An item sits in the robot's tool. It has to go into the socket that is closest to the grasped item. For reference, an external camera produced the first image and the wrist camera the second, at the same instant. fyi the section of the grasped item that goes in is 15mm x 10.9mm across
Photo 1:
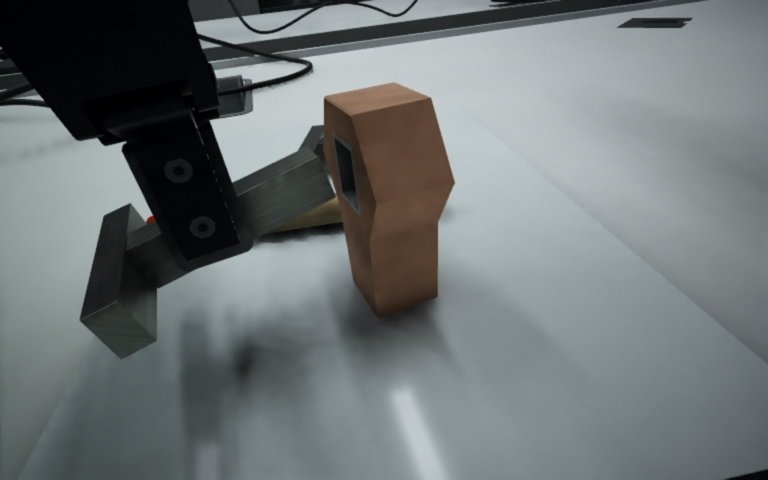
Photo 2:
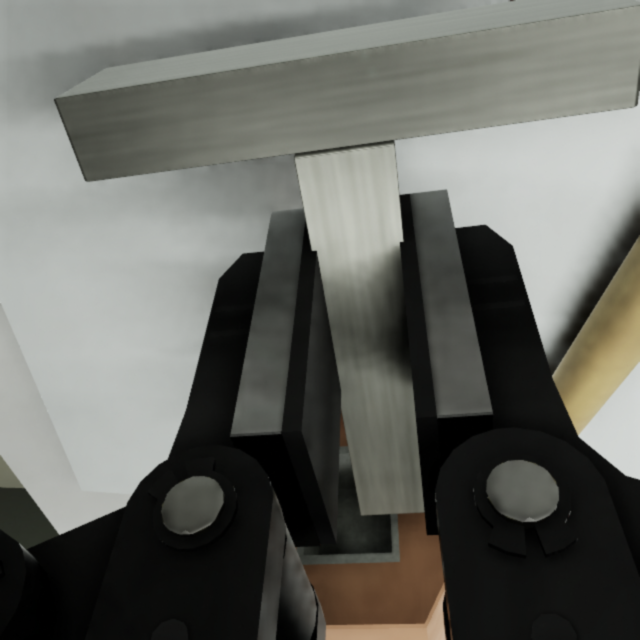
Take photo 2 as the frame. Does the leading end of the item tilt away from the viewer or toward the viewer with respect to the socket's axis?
Toward
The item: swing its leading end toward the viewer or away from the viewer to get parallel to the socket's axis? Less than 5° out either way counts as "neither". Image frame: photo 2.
Away
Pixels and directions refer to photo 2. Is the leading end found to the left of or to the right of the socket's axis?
Right
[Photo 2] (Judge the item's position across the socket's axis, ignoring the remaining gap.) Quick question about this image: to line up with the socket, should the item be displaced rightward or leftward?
It should be displaced leftward.
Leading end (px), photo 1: (322, 171)
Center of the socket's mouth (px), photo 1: (346, 173)
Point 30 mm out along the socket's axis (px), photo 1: (247, 199)
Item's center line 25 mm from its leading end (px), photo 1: (250, 207)
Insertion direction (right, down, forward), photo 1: [0.91, -0.29, 0.30]
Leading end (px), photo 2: (393, 479)
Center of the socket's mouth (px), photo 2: (347, 500)
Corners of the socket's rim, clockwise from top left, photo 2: (309, 455), (387, 451), (392, 552), (303, 555)
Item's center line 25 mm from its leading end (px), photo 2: (377, 362)
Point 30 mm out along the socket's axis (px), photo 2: (318, 400)
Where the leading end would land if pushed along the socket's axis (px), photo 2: (396, 493)
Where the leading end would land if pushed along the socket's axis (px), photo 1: (337, 167)
